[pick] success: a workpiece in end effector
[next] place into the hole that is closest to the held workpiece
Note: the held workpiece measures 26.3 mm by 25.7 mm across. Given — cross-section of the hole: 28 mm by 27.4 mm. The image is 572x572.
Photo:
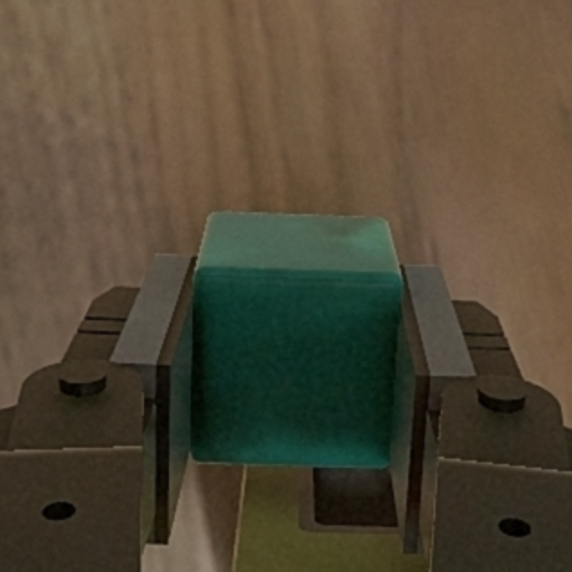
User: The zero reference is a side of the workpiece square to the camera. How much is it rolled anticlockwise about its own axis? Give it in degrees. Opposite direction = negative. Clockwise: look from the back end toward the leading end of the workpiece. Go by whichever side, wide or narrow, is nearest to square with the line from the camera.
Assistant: 1

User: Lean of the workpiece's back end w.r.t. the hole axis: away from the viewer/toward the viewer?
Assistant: Toward

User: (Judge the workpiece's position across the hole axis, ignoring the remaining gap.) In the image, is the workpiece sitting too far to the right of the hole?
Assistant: No

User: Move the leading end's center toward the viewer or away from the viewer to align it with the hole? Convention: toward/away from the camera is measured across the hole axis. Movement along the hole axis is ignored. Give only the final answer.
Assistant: Toward
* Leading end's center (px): (291, 422)
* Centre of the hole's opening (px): (413, 481)
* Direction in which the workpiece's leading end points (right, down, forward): [-0.05, 0.97, 0.24]
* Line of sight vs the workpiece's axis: 62°
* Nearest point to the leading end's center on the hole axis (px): (415, 431)
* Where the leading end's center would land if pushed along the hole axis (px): (289, 472)
